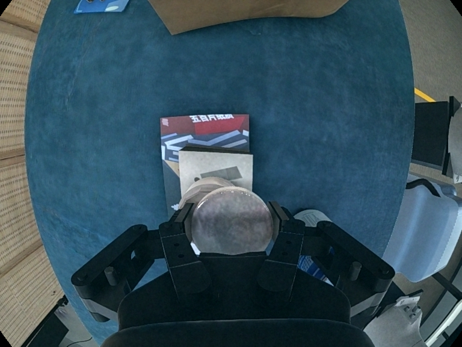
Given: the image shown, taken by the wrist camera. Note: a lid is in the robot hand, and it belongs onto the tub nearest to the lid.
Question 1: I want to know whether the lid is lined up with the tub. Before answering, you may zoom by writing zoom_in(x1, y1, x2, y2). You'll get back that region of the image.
zoom_in(140, 110, 330, 300)
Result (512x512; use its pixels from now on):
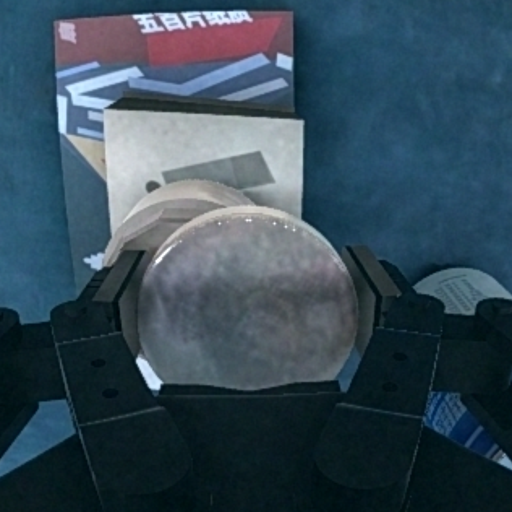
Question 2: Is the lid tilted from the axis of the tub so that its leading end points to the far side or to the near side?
Far side
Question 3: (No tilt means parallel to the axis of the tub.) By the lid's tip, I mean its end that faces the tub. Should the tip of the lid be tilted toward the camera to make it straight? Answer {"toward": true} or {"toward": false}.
{"toward": true}
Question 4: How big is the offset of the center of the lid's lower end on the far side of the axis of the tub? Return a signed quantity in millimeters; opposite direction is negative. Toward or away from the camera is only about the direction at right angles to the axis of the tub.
-3.0
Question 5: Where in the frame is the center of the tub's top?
(186, 302)
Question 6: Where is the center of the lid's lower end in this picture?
(246, 307)
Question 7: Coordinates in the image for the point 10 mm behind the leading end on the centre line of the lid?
(246, 321)
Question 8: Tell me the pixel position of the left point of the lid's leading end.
(142, 293)
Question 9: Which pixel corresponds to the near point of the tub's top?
(194, 216)
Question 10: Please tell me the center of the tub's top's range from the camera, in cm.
15.1 cm
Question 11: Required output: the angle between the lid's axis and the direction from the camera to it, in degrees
22
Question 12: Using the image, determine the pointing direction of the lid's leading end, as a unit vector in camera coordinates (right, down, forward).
[-0.01, -0.12, 0.99]
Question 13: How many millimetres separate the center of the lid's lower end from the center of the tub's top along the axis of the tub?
4.6 mm
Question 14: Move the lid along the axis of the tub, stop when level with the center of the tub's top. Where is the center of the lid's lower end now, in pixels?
(246, 300)
